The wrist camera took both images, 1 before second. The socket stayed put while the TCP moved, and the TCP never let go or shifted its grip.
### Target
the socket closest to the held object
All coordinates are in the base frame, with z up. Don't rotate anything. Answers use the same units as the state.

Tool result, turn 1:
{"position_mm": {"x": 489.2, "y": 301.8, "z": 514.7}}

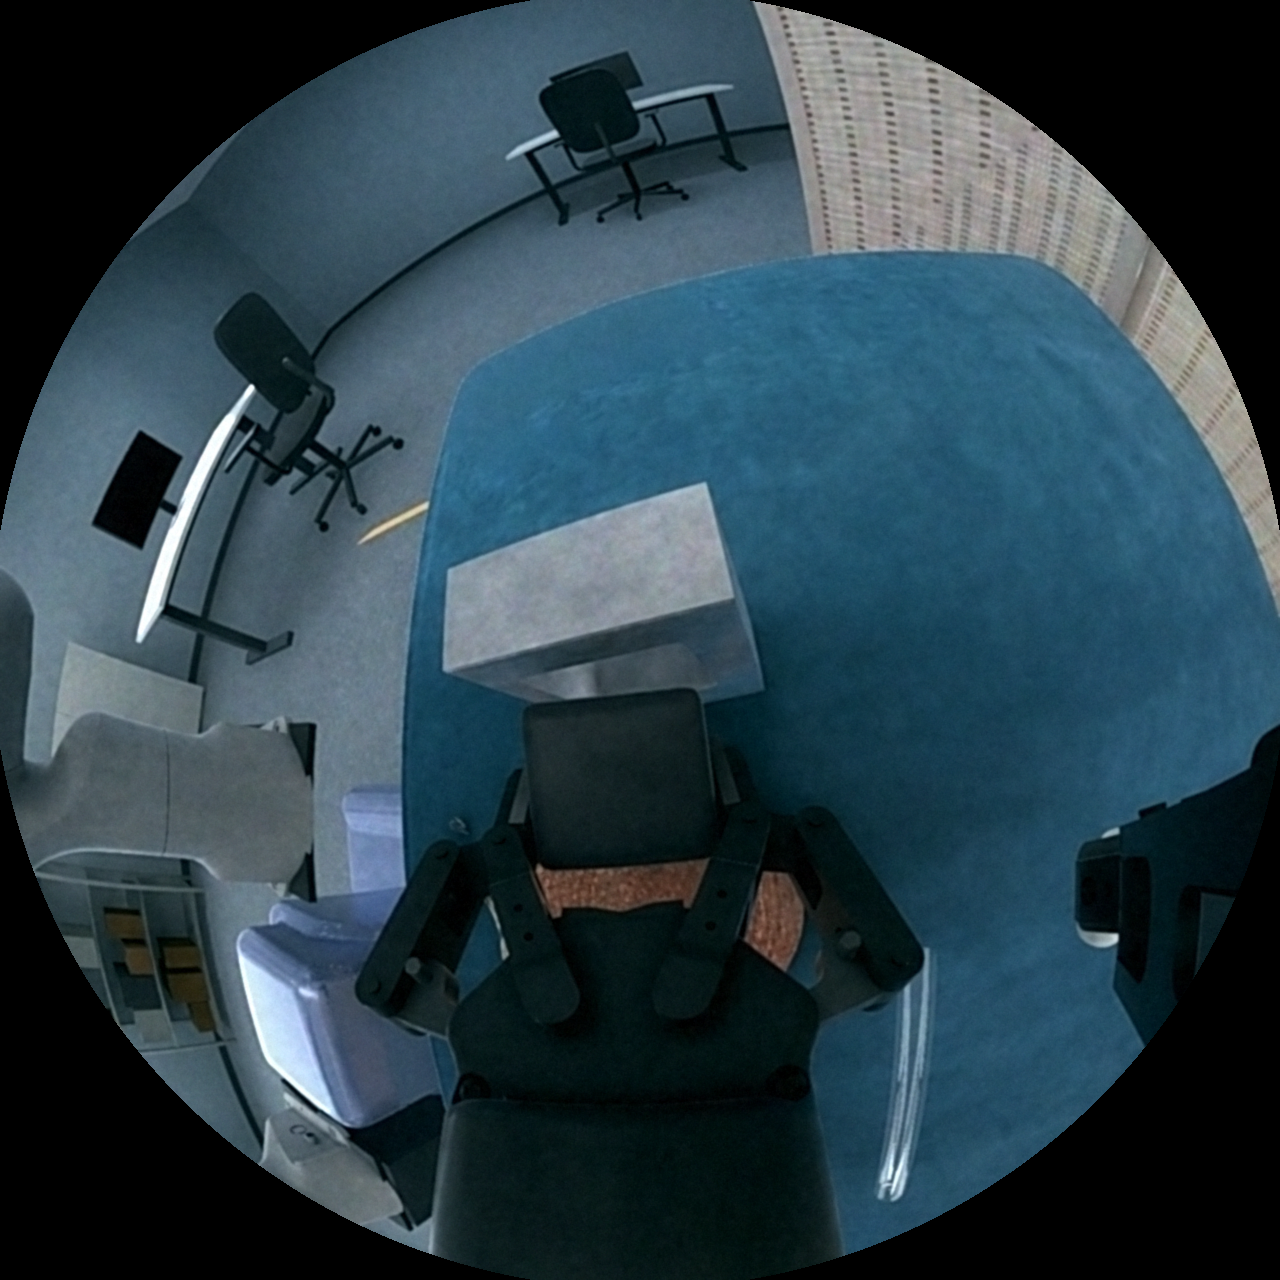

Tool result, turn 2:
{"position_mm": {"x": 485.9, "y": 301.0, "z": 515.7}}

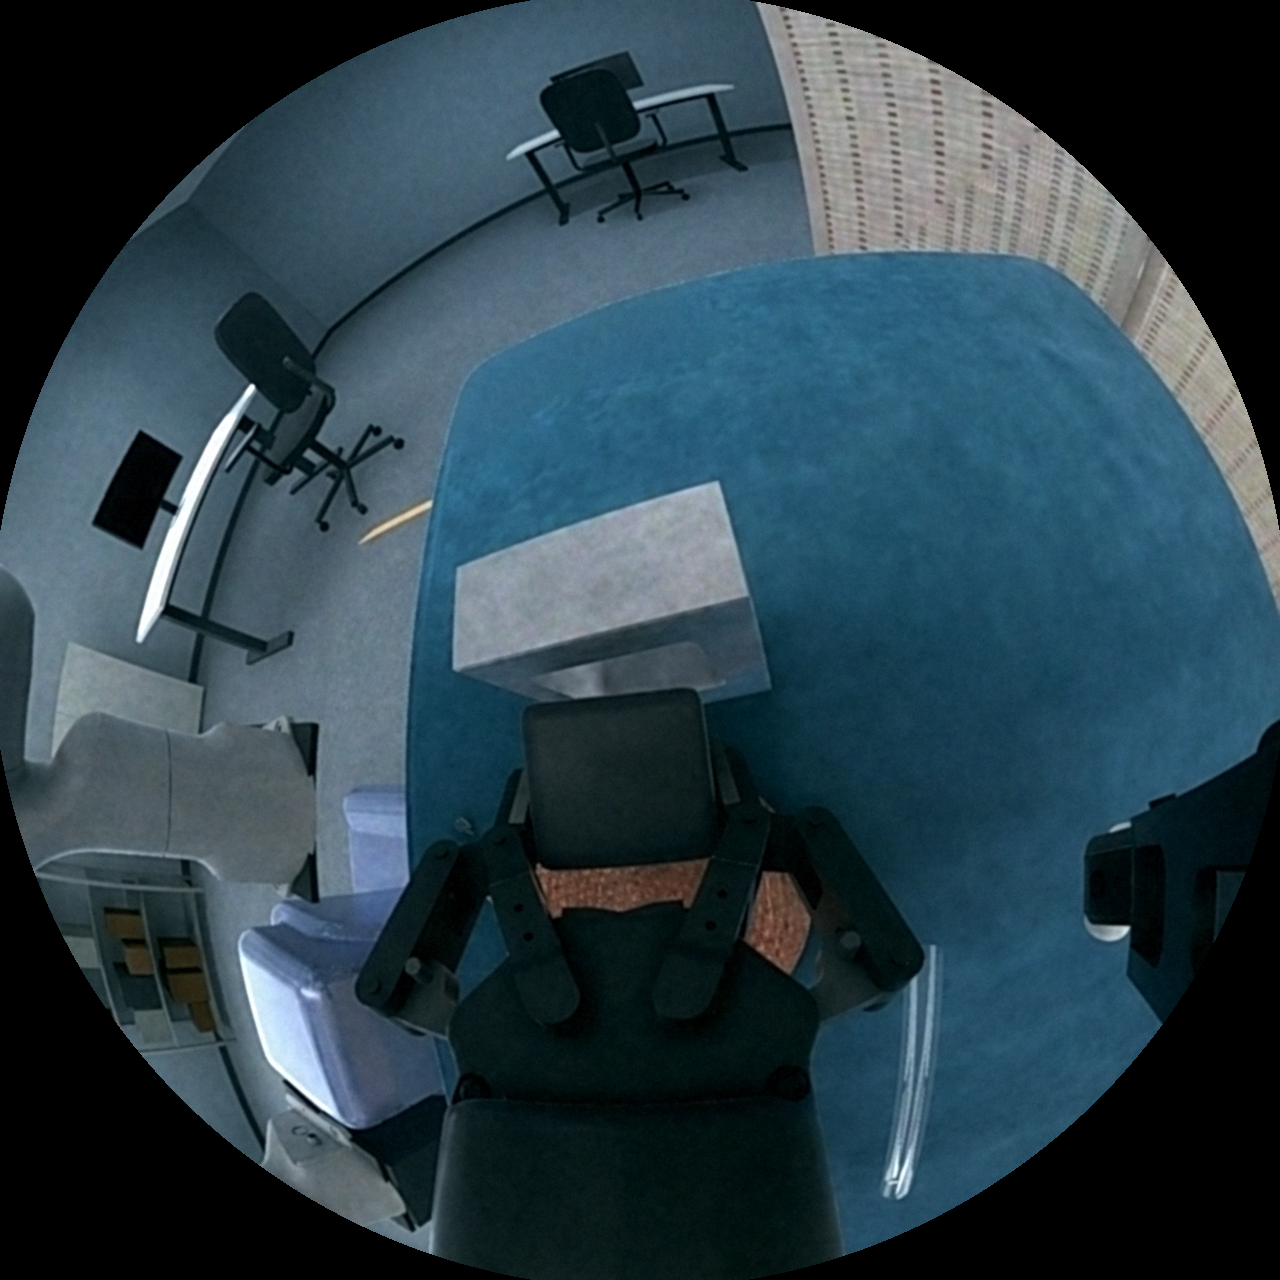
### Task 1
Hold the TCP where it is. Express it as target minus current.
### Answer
{"x": 0.0, "y": 0.0, "z": 0.0}
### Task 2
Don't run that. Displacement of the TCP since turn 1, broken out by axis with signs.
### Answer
{"x": -3.3, "y": -0.8, "z": 1.0}
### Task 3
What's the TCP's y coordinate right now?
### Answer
301.0 mm
